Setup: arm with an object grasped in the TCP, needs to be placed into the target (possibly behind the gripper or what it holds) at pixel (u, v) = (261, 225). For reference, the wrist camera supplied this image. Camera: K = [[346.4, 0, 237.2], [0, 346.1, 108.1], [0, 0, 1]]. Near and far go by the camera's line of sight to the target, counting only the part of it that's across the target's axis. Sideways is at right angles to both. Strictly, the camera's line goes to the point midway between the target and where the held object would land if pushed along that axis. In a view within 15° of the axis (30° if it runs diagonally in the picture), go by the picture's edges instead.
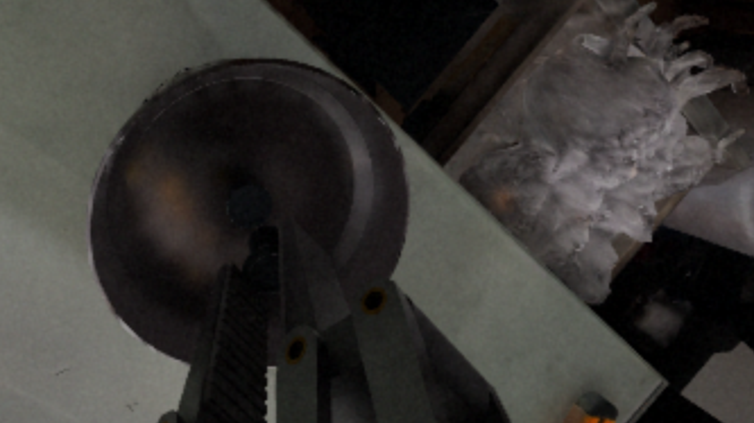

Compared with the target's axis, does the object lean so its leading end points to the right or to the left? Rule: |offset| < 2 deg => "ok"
right
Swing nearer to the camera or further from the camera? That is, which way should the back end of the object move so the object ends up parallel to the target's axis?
nearer
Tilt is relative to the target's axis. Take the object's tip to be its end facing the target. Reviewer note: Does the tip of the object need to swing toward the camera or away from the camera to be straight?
The tip needs to swing 13° away from the camera.
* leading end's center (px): (266, 239)
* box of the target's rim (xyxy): [93, 65, 407, 368]
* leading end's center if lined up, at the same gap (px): (268, 239)
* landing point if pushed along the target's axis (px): (259, 225)
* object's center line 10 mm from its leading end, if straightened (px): (272, 252)
